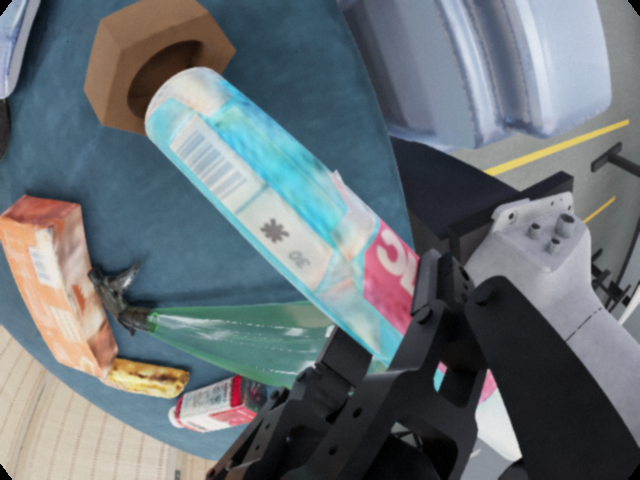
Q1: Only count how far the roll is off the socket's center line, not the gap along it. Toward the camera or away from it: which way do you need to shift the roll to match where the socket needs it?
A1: Toward

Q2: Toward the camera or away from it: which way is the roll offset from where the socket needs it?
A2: Away

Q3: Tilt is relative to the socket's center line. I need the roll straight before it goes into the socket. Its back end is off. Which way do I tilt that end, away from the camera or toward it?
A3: Away from the camera.

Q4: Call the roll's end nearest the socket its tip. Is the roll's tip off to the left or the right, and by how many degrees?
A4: The left, 6°
